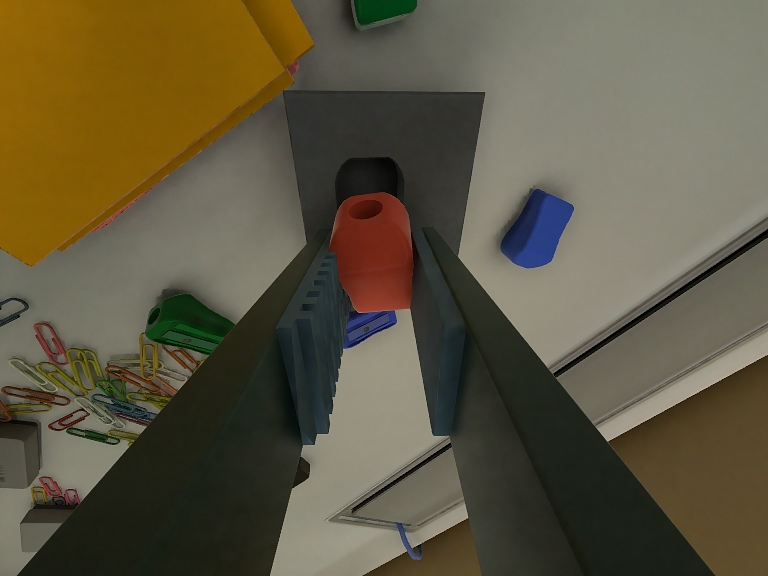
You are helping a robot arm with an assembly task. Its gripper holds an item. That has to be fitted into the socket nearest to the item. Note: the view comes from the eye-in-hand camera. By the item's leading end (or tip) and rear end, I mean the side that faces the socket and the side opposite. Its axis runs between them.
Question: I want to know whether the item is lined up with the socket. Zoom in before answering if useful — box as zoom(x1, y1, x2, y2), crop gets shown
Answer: zoom(220, 80, 470, 330)
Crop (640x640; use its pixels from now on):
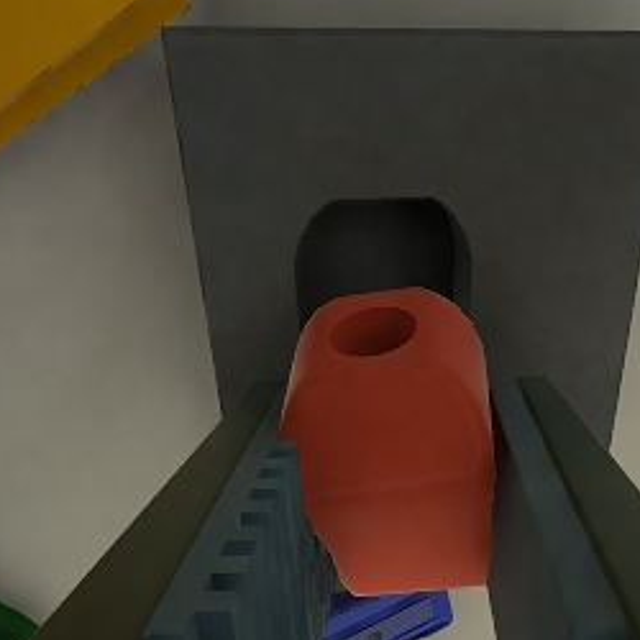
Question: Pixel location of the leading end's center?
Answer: [405, 431]
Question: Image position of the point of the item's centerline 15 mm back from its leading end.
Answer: [402, 528]
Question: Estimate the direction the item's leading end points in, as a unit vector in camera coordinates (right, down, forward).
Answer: [0.01, -0.74, 0.68]
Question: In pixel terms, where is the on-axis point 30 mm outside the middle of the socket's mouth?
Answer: [423, 460]
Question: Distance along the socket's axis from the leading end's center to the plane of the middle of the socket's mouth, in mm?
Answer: 17 mm
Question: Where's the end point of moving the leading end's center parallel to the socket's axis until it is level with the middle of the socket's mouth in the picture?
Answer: [387, 375]
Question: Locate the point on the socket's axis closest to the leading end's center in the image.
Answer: [404, 406]
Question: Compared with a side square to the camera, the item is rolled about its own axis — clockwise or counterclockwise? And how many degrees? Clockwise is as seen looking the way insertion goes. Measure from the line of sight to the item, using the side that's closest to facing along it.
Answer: counterclockwise, 11 deg
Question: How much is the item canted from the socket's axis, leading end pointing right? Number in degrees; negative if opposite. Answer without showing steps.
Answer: 13
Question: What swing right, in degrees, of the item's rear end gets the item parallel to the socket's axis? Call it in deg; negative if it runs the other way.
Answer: 13
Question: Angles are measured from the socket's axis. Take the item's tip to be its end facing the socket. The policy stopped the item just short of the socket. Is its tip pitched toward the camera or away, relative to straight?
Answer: Its tip is pitched toward the camera.
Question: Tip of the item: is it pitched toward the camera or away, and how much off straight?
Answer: Toward, 11°
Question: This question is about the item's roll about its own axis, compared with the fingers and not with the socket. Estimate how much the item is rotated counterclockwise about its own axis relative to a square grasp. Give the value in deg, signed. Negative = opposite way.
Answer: 8
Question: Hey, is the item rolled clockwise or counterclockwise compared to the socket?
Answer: counterclockwise
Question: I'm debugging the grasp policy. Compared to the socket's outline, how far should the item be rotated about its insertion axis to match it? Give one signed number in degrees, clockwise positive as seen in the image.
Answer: 10°
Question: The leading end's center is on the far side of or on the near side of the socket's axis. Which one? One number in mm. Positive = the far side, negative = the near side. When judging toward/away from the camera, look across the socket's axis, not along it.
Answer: 3
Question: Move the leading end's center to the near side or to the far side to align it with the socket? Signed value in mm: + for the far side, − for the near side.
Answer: -3
